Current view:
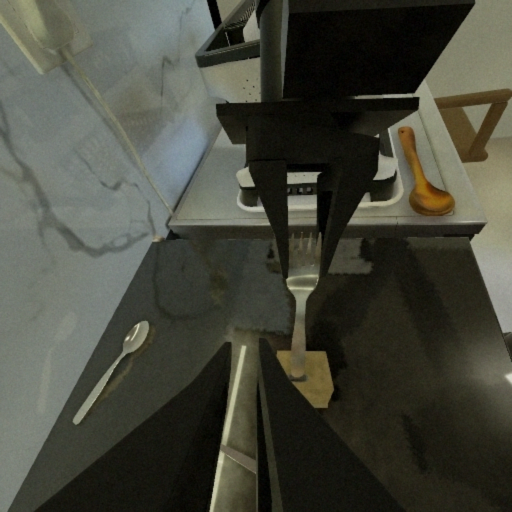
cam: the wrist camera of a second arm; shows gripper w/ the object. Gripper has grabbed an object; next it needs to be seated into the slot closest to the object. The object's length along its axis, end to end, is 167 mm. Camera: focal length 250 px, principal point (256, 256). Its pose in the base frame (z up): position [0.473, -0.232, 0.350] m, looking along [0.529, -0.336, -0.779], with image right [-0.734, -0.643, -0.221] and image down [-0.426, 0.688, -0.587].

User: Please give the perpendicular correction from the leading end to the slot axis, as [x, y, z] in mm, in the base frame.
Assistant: [-0.2, -0.5, -0.2]
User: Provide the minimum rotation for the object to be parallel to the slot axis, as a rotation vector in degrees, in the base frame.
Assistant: [1, -4, -1]
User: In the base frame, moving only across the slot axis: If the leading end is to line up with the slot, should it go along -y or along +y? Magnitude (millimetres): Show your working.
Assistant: Move right ≈ 0.4 mm, along [-0.92, -0.37, -0.13]
Move farther from the camera ≈ 0.4 mm, along [0.40, -0.87, -0.30]
y: 0.4 × -0.37 + 0.4 × -0.87 = -0.5 mm
=> -y, 0.5 mm
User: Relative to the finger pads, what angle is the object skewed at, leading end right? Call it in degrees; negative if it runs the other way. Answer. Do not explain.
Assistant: +1
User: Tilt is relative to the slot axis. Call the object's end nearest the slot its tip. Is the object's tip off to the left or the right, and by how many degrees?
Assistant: The right, 4°
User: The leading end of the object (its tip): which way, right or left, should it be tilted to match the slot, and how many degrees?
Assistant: Left, 4°
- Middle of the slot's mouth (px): (297, 377)
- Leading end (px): (297, 377)
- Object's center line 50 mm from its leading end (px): (299, 348)
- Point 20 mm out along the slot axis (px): (299, 367)
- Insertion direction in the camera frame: [0.00, 0.78, 0.63]
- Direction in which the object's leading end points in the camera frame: [0.06, 0.80, 0.60]
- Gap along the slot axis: 2.2 mm
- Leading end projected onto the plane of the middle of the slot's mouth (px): (297, 378)
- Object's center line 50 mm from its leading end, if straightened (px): (303, 349)
